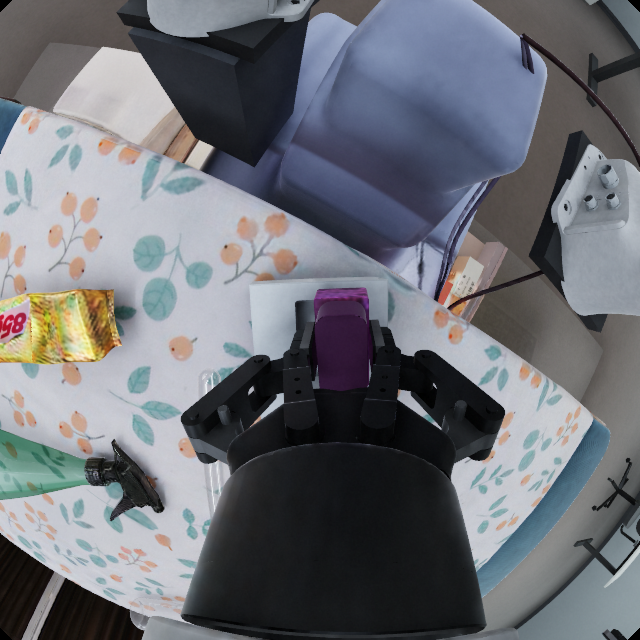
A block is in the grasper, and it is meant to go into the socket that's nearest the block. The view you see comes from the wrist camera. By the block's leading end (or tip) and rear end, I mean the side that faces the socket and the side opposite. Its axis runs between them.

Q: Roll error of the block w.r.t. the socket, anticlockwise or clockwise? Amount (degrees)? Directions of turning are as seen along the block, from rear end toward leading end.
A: anticlockwise, 3°
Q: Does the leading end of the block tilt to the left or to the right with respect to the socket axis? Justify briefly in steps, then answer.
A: Leading end at (343, 333)
30 mm back along its center line: (342, 354)
If it were straight, that would be at (354, 344)
The difference has a component of 11.0 px to the left
At about 1.66 px/mm, that's 11.0 / 1.66 = 6.6 mm
Its rear end leans asin(6.6 / 30) = 13° that way, so its leading end points to the right
Final answer: right
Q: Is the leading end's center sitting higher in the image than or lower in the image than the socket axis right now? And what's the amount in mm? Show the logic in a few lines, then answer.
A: Leading end at (343, 333), socket at (321, 345)
Gap along the axis ≈ 10.4 mm
Pushed straight in, it lands at (340, 329)
Its miss has a component of 15.3 px toward the top of the picture
Scale that way ≈ 1.36 px/mm
Offset = 15.3 / 1.36 = 11.2 mm
Final answer: higher, 11.2 mm
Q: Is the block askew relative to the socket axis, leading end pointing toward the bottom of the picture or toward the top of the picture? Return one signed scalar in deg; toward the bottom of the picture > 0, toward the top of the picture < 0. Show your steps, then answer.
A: Leading end at (343, 333)
30 mm back along its center line: (342, 354)
If it were straight, that would be at (354, 344)
The difference has a component of 10.2 px toward the bottom of the picture
At about 1.63 px/mm, that's 10.2 / 1.63 = 6.3 mm
Its rear end leans asin(6.3 / 30) = 12° that way, so its leading end points toward the top of the picture
Final answer: -12
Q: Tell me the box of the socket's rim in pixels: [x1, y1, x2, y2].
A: [294, 298, 345, 390]
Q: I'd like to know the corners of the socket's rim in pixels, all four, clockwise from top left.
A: (294, 300), (344, 298), (345, 386), (299, 390)
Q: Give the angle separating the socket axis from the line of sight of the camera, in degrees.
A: 18°
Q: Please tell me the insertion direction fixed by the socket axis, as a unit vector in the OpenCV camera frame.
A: [-0.14, -0.19, 0.97]
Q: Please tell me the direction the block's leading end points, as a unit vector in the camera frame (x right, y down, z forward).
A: [0.08, -0.39, 0.92]
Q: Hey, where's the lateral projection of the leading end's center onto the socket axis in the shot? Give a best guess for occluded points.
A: (323, 349)
